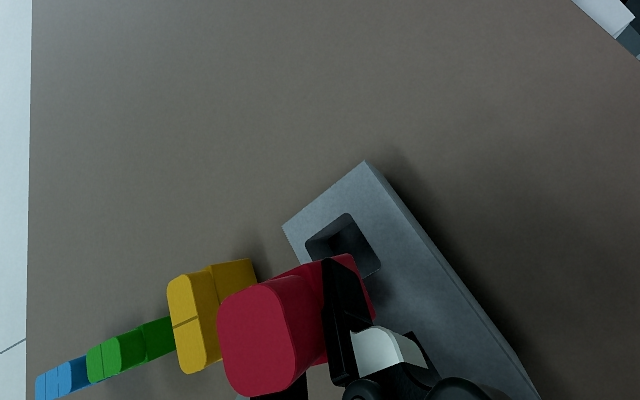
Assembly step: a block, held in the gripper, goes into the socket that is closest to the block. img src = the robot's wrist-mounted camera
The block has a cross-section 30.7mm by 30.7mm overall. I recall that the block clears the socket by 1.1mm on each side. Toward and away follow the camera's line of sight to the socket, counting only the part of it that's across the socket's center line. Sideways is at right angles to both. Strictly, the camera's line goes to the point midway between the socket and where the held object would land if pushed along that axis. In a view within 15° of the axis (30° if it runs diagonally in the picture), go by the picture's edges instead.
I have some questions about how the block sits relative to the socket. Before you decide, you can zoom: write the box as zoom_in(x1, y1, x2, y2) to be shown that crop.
zoom_in(210, 170, 440, 400)
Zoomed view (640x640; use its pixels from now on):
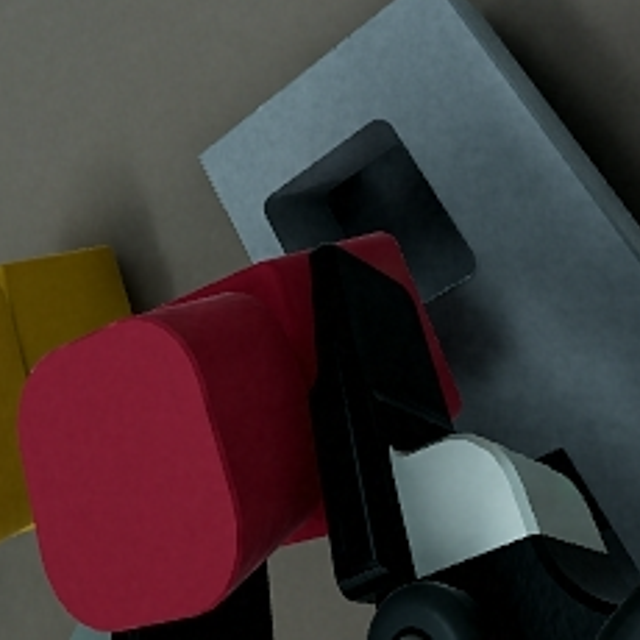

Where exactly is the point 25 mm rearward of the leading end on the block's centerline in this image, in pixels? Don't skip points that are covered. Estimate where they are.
(274, 386)

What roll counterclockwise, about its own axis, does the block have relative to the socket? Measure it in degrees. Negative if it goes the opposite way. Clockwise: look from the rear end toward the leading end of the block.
-9

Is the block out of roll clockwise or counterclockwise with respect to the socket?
clockwise

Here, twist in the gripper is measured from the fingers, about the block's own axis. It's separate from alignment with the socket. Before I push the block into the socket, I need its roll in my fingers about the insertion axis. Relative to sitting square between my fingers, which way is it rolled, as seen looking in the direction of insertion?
Clockwise

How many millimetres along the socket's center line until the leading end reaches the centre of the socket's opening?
10.7 mm

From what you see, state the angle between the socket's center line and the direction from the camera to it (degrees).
24

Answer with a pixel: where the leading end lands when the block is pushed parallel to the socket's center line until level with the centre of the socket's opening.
(373, 330)

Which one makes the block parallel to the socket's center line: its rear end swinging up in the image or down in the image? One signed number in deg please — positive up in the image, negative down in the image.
-1

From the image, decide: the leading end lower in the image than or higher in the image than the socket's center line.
lower

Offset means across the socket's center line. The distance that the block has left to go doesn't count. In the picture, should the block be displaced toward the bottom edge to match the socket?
No

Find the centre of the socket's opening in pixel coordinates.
(361, 233)

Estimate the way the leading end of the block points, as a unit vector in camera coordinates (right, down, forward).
[0.47, 0.12, 0.87]

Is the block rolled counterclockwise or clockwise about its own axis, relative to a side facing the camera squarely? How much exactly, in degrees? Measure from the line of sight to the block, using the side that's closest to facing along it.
7° clockwise

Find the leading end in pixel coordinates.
(350, 345)

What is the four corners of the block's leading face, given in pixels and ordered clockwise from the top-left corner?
(250, 287), (391, 226), (469, 414), (309, 461)

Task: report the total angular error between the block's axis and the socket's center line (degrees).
1
